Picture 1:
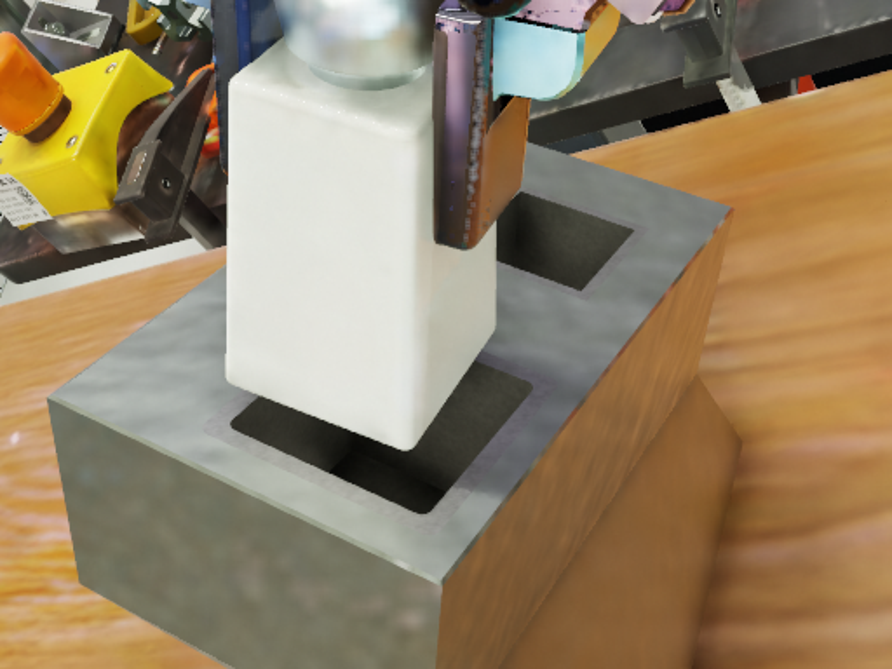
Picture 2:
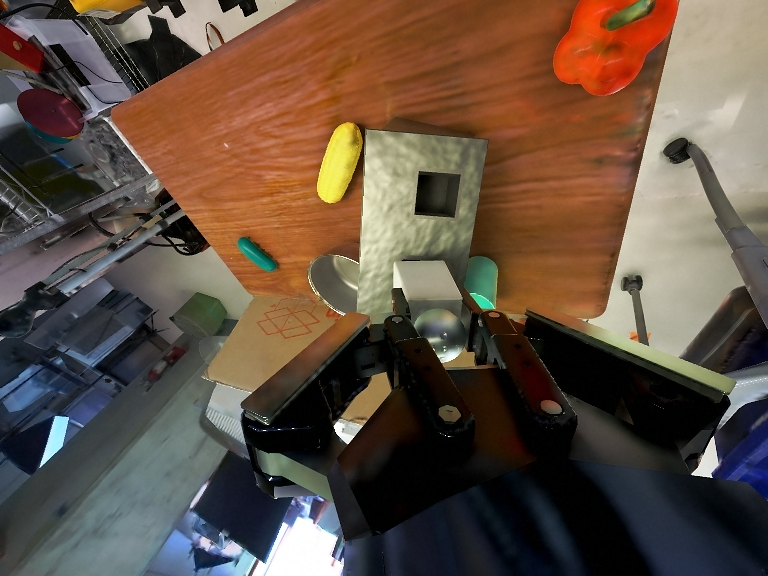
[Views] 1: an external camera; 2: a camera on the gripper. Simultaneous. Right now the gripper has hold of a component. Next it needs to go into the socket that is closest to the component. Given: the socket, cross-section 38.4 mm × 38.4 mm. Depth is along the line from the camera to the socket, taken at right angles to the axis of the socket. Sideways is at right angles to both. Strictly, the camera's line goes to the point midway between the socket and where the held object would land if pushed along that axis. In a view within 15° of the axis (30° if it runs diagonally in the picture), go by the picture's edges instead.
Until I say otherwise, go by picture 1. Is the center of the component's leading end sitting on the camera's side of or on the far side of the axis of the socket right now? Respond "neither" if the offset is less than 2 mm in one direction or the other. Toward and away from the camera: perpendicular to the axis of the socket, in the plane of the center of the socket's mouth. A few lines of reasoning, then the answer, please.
Picture 1: leading end at (364, 355), socket at (386, 404)
Picture 2: leading end at (418, 284), socket at (425, 287)
Let g be the gap along the axis, d the offset away from picture 1's camera, and s the offset to the right in picture 1
s ≈ -3.9 mm
In picture 1 it looks 8.4 mm out along the axis: 0.76 g + 0.65 d + 0.01 s = 8.4
In picture 2 it looks -3.9 mm out along the axis: 0.35 g - 0.94 d = -3.9
Solving: g = 5.7 mm, d = 6.3 mm
So: far side

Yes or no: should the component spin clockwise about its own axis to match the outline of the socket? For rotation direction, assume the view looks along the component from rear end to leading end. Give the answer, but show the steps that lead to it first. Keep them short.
Across its leading end, its midline runs from (277, 323) to (456, 388)
Matched to the socket, that would run from (281, 318) to (452, 393)
So it's rolled about 5° counterclockwise
So: yes

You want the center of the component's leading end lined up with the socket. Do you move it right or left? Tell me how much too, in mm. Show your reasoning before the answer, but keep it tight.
Leading end at (364, 355), socket at (386, 404)
Gap along the axis ≈ 5.7 mm
Pushed straight in, it lands at (364, 380)
Its miss has a component of 22.6 px left
Scale that way ≈ 5.82 px/mm
Offset = 22.6 / 5.82 = 3.9 mm
So: right, 3.9 mm

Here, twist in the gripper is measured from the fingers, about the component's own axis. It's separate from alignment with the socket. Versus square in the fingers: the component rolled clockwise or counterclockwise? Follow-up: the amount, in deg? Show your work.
Across its leading end, its midline runs from (277, 323) to (456, 388)
Square in the fingers, that would run from (276, 324) to (457, 387)
So it's rolled about 1° clockwise
So: clockwise, 1°

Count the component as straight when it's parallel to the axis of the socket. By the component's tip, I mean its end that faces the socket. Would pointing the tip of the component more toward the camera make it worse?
No

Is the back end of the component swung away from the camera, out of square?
No
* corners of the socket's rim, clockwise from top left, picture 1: (225, 425), (353, 312), (536, 385), (425, 517)
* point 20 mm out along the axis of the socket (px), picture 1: (389, 310)
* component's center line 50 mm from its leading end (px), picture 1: (366, 100)
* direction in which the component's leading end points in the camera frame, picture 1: [-0.05, 0.75, 0.66]
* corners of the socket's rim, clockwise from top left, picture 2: (401, 259), (455, 262), (448, 313), (396, 309)
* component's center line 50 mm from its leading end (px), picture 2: (431, 318)
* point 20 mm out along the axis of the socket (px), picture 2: (430, 296)
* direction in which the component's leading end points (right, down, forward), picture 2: [-0.04, -0.38, 0.92]
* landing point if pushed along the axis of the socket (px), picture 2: (417, 281)
